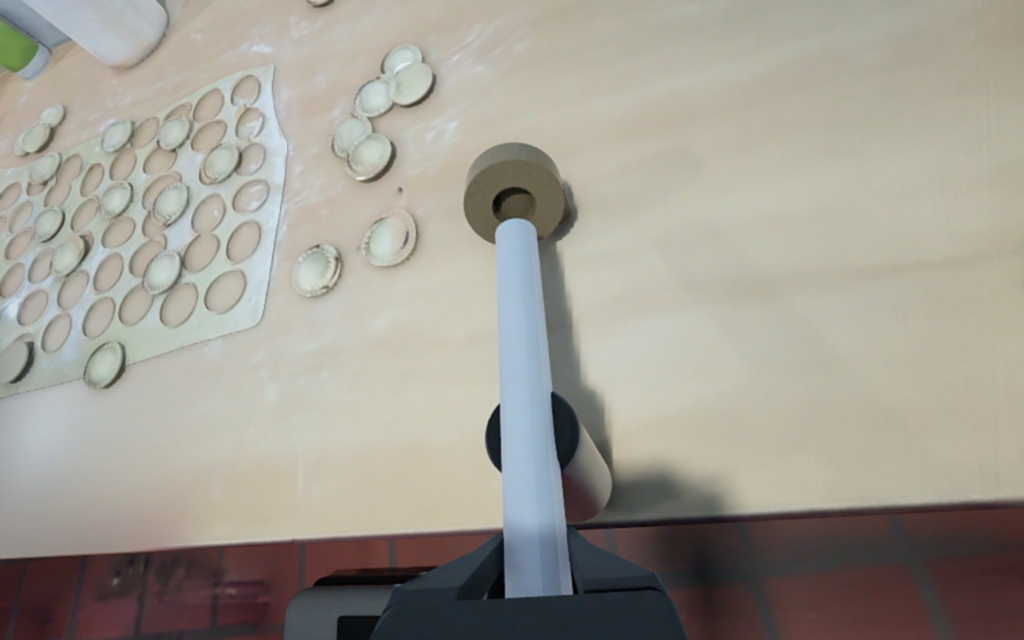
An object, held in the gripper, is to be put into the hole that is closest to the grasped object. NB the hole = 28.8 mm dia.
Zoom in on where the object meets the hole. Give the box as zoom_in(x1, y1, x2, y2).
zoom_in(390, 120, 650, 380)
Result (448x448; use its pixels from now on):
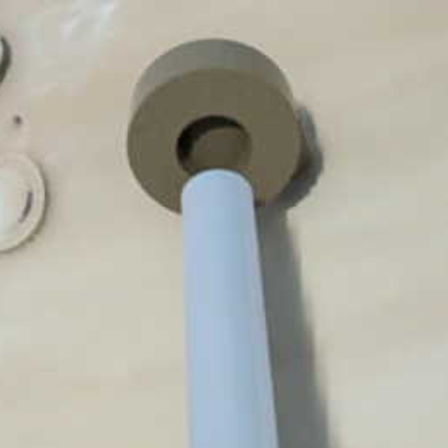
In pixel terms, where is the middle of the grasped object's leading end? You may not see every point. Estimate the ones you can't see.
[216, 195]
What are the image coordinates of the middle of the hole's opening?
[214, 150]
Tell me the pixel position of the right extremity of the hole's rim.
[252, 147]
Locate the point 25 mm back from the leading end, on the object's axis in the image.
[220, 250]
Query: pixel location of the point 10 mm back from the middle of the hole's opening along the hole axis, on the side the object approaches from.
[214, 164]
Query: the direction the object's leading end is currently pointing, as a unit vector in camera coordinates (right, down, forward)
[-0.04, -0.81, 0.58]
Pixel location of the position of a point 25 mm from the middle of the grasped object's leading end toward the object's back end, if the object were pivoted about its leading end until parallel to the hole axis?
[219, 241]
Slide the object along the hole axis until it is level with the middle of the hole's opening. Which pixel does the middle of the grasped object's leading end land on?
[214, 143]
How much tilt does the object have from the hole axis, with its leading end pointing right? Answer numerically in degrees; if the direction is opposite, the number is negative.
-0.6
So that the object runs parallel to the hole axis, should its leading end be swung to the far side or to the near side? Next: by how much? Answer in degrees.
9.1° to the far side
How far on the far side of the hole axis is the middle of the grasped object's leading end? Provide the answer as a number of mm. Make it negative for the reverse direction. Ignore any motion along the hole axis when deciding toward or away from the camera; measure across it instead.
-2.8
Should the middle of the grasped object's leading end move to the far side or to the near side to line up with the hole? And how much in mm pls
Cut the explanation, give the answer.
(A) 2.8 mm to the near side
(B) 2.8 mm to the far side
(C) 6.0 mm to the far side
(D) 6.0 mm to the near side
B
